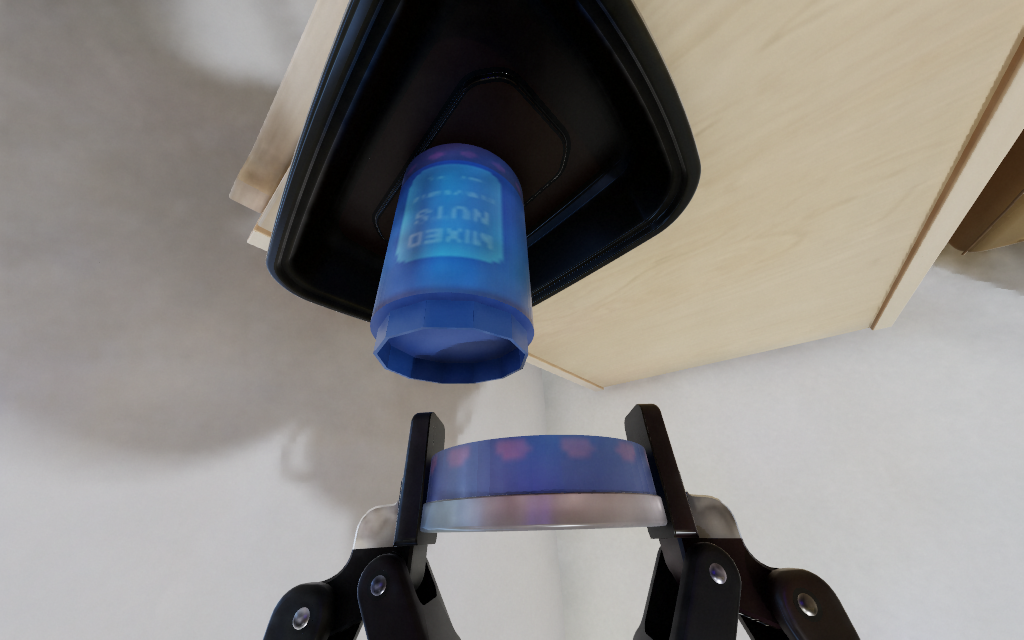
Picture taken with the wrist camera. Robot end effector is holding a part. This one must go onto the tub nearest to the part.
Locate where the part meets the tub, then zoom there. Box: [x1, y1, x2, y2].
[280, 120, 800, 640]
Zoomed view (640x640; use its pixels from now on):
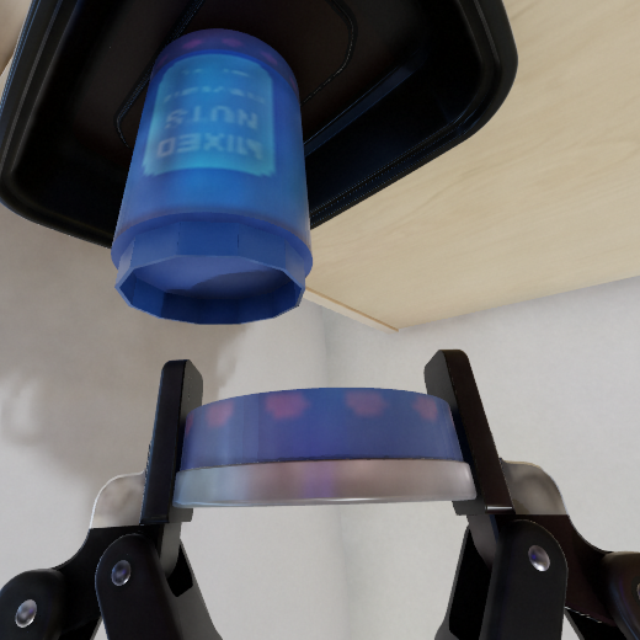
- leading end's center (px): (315, 418)
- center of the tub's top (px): (214, 298)
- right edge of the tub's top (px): (304, 296)
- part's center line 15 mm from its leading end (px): (319, 480)
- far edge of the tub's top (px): (222, 325)
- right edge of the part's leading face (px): (438, 416)
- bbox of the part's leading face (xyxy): [186, 387, 449, 436]
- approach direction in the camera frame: [-0.04, -0.87, 0.49]
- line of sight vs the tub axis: 69 degrees
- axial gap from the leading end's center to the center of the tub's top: 41.5 mm
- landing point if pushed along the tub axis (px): (306, 286)
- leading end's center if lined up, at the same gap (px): (206, 425)
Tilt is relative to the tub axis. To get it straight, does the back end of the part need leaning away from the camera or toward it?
Away from the camera
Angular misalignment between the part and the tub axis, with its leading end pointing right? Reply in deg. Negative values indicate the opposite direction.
1
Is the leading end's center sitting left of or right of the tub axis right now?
right
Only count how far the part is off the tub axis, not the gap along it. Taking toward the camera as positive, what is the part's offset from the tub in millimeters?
9.7 mm
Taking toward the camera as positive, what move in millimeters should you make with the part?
-9.7 mm
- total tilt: 6 degrees
